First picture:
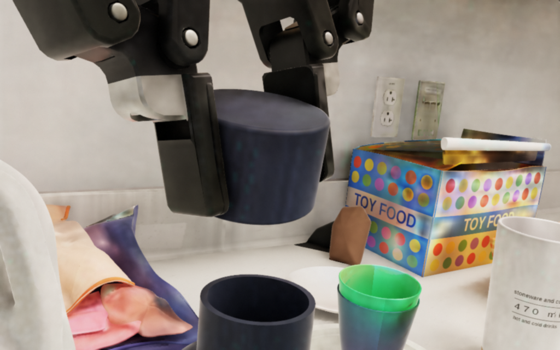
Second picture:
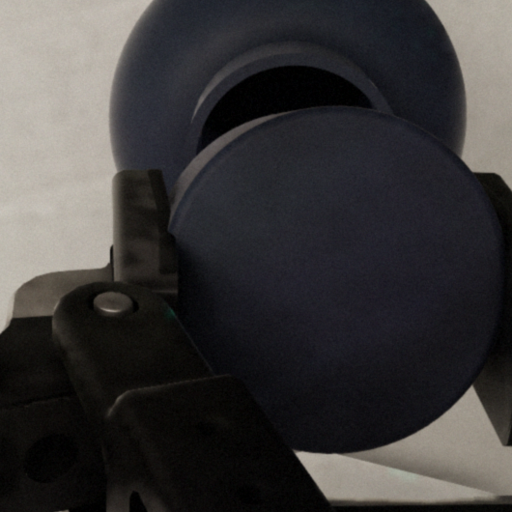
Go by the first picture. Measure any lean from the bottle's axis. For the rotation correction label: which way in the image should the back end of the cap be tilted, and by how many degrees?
Left, 3°
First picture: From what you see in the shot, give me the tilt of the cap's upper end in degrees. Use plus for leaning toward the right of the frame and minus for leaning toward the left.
3°
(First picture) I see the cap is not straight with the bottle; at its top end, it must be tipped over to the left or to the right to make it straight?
It must be tipped to the left.
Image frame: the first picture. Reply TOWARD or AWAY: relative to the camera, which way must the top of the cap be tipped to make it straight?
AWAY
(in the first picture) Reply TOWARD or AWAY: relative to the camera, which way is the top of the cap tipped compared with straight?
TOWARD
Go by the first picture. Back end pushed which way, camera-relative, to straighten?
Away from the camera.
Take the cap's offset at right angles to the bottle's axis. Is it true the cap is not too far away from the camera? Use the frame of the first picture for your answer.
No
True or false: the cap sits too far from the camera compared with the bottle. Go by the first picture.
True
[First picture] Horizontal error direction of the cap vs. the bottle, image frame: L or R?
L
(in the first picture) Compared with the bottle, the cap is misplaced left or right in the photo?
Left
